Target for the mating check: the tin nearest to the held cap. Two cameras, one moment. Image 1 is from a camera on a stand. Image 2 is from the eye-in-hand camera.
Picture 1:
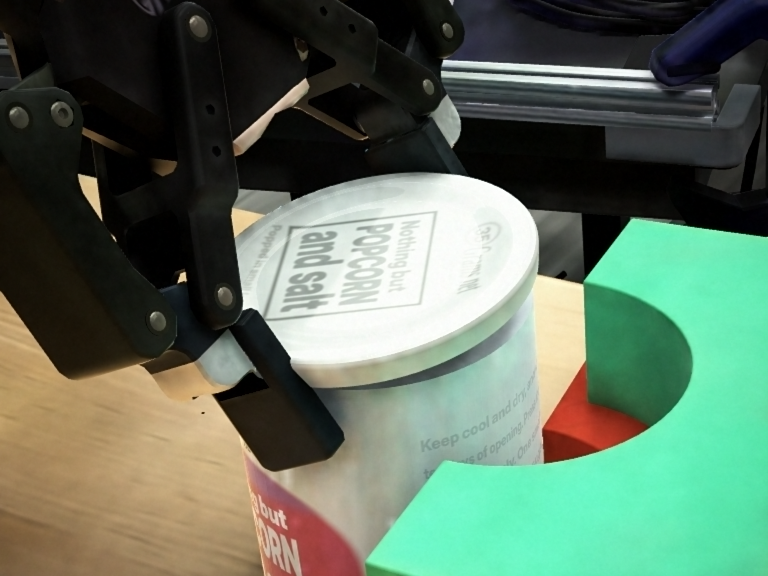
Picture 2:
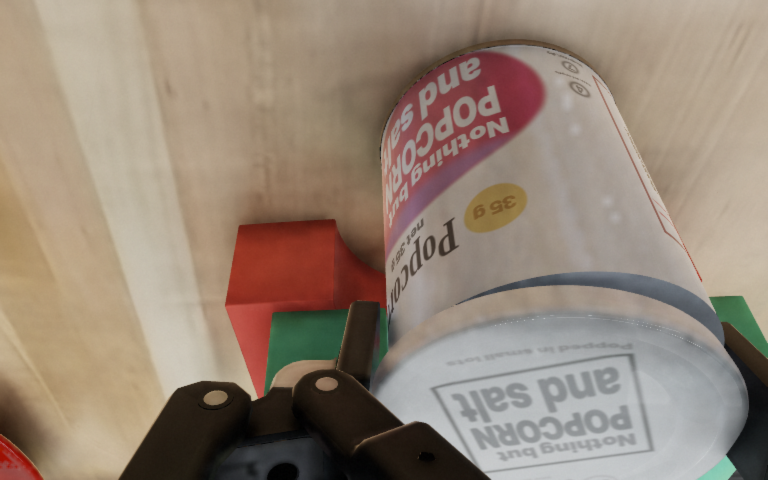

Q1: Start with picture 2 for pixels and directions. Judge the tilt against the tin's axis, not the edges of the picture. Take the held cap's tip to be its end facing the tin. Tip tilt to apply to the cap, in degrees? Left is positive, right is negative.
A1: +4°

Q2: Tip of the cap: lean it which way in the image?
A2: Left

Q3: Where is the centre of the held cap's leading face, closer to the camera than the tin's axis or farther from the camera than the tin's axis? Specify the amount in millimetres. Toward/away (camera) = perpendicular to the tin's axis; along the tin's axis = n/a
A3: Farther, 0.6 mm

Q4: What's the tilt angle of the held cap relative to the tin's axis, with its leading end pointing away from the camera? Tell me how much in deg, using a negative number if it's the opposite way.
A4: 5

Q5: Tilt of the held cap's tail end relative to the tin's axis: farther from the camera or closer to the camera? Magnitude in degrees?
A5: Closer, 5°

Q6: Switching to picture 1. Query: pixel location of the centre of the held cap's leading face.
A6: (372, 285)

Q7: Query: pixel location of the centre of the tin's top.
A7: (375, 300)

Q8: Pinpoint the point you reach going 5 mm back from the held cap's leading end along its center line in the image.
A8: (368, 267)

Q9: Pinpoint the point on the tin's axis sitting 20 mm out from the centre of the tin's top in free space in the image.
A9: (366, 225)

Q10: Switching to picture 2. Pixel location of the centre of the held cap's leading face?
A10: (544, 406)

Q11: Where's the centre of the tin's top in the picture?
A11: (552, 378)

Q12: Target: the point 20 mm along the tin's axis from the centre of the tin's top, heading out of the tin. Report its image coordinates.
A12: (573, 463)

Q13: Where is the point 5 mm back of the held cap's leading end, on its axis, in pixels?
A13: (547, 425)

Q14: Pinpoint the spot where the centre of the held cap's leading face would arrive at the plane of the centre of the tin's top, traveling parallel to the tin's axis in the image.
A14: (539, 382)

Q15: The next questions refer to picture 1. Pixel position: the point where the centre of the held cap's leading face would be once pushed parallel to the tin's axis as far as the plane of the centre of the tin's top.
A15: (375, 307)

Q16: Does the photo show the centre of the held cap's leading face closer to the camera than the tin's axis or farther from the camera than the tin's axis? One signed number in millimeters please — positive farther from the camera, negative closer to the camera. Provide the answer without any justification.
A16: -3.2

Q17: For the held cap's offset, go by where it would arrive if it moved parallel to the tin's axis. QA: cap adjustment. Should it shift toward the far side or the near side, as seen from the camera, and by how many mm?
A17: Far side, 3.2 mm

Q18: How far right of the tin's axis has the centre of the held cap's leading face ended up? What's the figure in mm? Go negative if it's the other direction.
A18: -0.3

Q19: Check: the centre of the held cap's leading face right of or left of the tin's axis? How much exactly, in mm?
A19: Left, 0.3 mm
